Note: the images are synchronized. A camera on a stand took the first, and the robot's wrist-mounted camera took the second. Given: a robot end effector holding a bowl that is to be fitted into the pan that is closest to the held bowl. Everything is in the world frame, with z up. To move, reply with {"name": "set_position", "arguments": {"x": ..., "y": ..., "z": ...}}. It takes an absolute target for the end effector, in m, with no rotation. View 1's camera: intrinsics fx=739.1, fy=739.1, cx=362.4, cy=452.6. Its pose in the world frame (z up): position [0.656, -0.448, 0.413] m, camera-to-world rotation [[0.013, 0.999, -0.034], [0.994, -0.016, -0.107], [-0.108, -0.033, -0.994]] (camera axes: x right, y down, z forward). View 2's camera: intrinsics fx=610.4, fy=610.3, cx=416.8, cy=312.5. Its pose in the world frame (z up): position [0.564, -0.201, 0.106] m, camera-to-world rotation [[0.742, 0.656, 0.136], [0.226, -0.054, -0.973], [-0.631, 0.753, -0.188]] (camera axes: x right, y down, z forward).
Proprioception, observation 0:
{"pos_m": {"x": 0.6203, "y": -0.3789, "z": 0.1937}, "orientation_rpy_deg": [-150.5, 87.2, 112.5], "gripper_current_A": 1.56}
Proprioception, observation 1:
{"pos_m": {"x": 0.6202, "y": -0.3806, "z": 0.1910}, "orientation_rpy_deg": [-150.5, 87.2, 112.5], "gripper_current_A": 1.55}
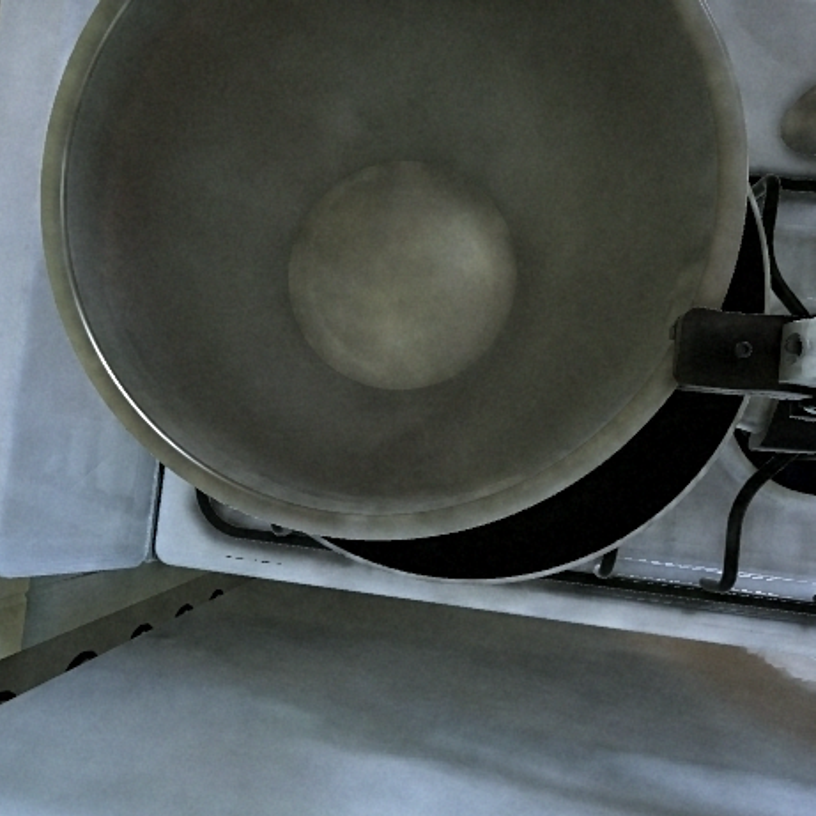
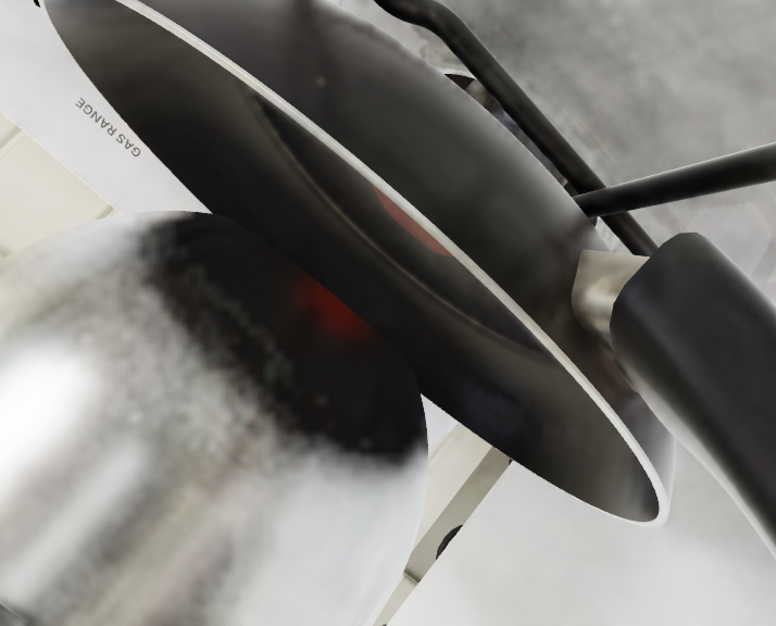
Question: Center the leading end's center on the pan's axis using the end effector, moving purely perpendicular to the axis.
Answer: {"name": "set_position", "arguments": {"x": 0.6283, "y": -0.3508, "z": 0.1910}}
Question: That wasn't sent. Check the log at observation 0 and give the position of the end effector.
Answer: {"x": 0.6203, "y": -0.3789, "z": 0.1937}
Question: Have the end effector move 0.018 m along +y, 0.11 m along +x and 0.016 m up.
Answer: {"name": "set_position", "arguments": {"x": 0.7302, "y": -0.3626, "z": 0.2070}}
